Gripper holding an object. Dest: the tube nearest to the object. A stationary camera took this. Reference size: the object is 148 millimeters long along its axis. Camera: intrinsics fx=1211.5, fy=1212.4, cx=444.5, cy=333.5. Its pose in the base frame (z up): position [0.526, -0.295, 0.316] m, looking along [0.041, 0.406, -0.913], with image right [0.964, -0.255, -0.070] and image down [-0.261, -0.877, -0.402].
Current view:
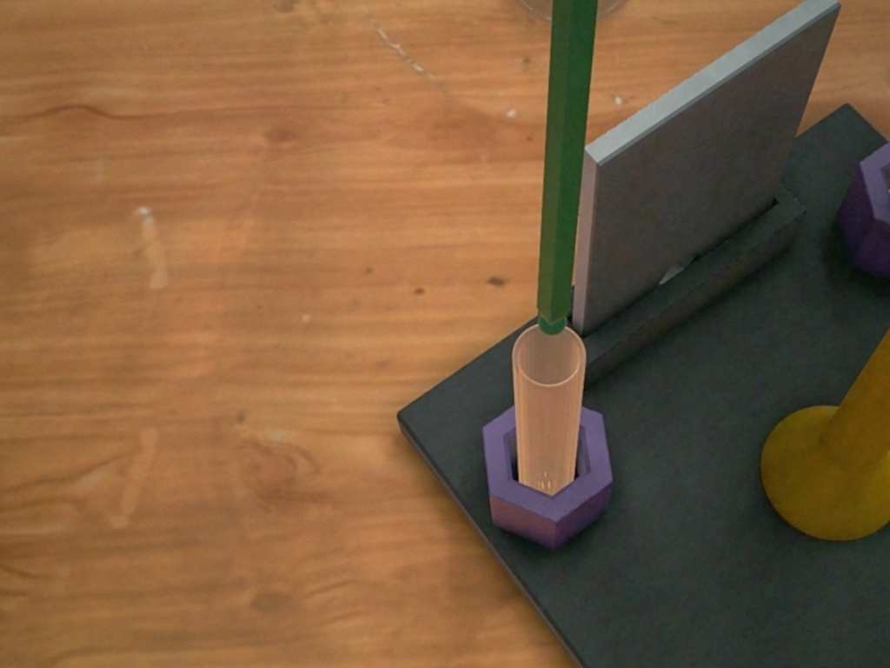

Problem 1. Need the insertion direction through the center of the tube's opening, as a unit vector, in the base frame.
[0.00, 0.00, -1.00]

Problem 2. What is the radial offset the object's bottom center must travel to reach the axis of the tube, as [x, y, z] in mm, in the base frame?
[-0.2, 0.5, 0.0]

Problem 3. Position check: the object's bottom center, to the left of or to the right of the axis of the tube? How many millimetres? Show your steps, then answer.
Bottom at (551, 329), tube at (549, 355)
Gap along the axis ≈ 11.9 mm
Pushed straight in, it lands at (550, 357)
Its miss has a component of 2.0 px right
Scale that way ≈ 5.85 px/mm
Offset = 2.0 / 5.85 = 0.3 mm
=> 0.3 mm right

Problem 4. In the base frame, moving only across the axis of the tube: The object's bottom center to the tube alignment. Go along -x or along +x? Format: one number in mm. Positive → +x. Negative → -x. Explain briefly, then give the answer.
Move right ≈ -0.3 mm, along [0.95, -0.31, 0.00]
Move to the far side ≈ 0.4 mm, along [0.31, 0.95, 0.00]
x: -0.3 × 0.95 + 0.4 × 0.31 = -0.2 mm
=> -0.2

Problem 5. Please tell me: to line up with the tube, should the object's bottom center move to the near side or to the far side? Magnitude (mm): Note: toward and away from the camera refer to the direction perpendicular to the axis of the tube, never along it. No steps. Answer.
0.4 mm to the far side

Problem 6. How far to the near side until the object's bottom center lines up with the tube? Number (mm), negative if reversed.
-0.4

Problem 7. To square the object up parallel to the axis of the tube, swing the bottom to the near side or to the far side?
far side

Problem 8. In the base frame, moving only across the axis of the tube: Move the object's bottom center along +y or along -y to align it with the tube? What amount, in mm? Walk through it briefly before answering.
Move right ≈ -0.3 mm, along [0.95, -0.31, 0.00]
Move to the far side ≈ 0.4 mm, along [0.31, 0.95, 0.00]
y: -0.3 × -0.31 + 0.4 × 0.95 = 0.5 mm
=> 0.5 mm +y

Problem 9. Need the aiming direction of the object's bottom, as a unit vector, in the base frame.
[-0.08, -0.16, -0.98]

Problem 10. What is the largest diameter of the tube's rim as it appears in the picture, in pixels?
62

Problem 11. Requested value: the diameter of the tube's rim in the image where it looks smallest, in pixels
56

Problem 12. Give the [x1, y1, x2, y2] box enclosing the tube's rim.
[518, 327, 579, 384]

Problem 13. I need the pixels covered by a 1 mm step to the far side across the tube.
5.4

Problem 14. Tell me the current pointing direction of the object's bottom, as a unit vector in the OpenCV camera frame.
[0.03, 0.56, 0.83]

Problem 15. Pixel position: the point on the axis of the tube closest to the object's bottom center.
(549, 327)

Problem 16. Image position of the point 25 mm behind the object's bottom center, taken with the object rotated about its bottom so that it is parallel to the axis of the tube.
(553, 259)
